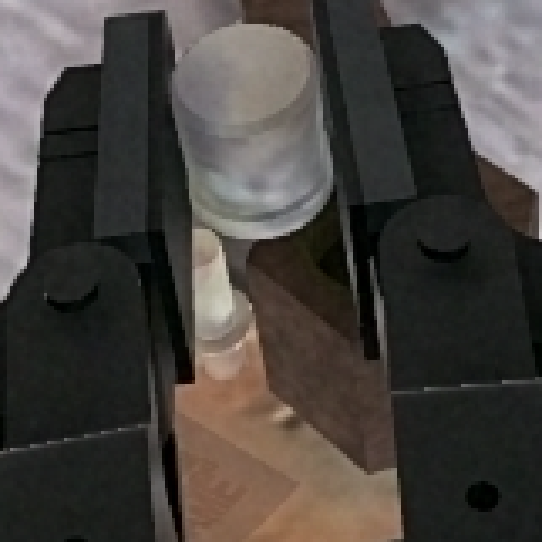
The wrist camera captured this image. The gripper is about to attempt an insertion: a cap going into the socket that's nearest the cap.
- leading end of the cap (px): [260, 180]
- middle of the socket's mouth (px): [392, 224]
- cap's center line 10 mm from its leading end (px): [251, 123]
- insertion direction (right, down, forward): [0.10, 0.78, 0.61]
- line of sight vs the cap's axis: 40°
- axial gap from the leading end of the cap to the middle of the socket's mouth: 11.3 mm
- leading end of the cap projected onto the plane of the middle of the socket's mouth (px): [272, 245]

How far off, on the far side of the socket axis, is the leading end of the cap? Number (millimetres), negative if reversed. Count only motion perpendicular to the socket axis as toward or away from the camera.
-0.6

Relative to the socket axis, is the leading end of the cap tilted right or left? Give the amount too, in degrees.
left, 1°
